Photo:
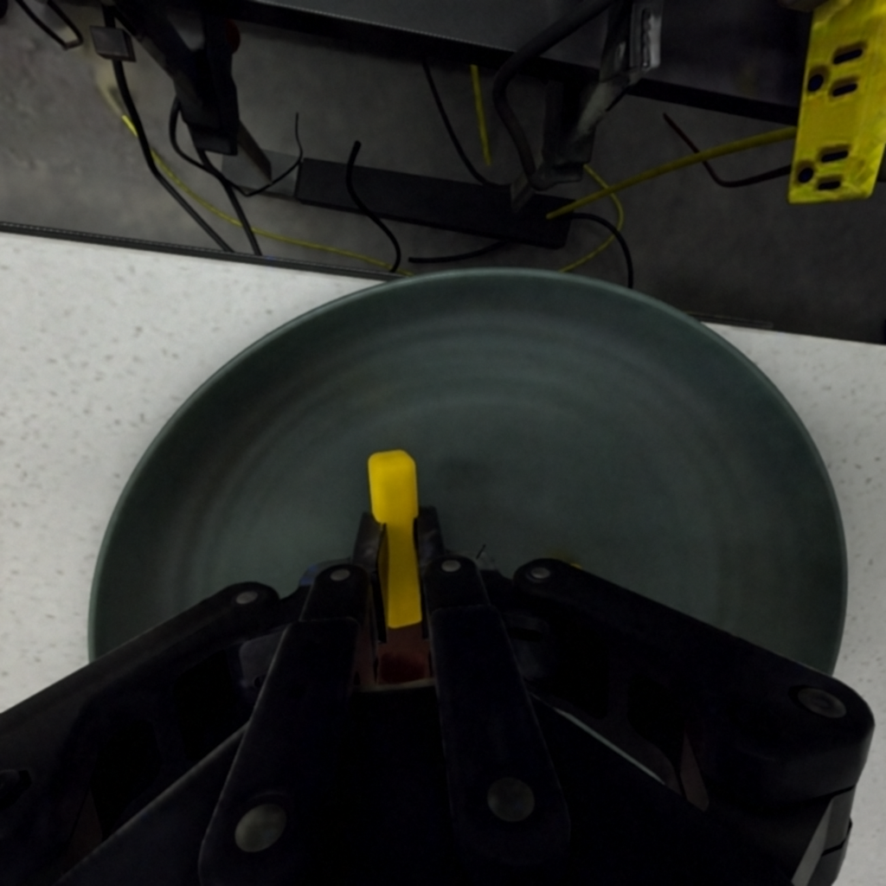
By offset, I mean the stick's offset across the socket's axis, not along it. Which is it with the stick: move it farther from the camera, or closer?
Move it closer to the camera, 5.3 mm.

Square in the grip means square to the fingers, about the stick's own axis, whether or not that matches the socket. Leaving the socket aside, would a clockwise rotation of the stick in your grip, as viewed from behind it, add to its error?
No

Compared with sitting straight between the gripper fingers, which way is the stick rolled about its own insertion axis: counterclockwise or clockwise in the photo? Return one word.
counterclockwise

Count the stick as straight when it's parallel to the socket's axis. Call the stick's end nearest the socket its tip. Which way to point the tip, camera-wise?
Toward the camera.

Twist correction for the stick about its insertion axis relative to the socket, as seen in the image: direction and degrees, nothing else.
clockwise 13°

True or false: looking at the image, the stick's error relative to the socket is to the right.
False

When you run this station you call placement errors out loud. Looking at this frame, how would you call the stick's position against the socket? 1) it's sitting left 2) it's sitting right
1

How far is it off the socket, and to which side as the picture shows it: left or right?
0.8 mm to the left

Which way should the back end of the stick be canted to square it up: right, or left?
It should be canted right.

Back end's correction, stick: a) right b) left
a
